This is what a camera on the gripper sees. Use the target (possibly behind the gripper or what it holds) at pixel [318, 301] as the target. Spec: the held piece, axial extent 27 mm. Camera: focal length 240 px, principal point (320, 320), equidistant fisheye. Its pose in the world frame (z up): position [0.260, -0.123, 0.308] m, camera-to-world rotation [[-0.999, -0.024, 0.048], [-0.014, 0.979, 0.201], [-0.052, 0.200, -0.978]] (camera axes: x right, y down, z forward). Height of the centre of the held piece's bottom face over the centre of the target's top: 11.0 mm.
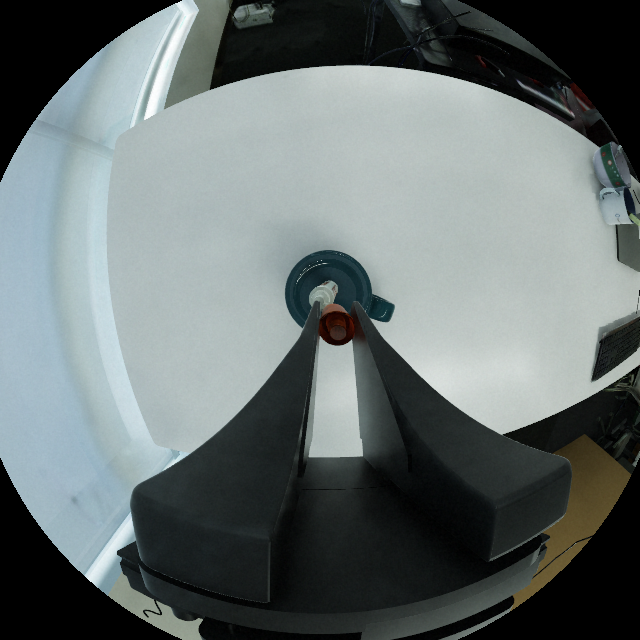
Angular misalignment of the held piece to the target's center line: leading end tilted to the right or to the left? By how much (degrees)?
1° left

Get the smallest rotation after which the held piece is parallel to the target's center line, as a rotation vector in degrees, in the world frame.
[9, 1, 0]

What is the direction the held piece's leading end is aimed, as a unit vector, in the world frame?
[0.01, -0.15, -0.99]

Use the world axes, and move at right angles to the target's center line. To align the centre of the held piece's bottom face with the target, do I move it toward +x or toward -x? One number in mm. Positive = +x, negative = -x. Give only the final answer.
10

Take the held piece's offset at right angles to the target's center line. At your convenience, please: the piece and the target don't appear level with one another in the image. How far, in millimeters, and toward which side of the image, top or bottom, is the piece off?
Toward the bottom, 7 mm

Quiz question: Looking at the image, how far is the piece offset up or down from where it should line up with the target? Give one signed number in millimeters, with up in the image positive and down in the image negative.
-7 mm

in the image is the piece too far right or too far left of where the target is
too far right

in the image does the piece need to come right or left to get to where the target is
left

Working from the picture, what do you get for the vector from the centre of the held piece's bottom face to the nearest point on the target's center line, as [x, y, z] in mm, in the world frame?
[9.5, -6.5, 0.0]

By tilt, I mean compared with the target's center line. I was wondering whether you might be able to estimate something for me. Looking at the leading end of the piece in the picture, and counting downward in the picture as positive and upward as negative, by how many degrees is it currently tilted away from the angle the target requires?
-9°
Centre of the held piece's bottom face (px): (334, 315)
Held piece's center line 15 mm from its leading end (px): (334, 325)
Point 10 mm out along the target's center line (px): (317, 303)
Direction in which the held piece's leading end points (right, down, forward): [0.04, -0.34, 0.94]
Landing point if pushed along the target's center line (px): (334, 312)
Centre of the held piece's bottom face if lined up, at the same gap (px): (317, 304)
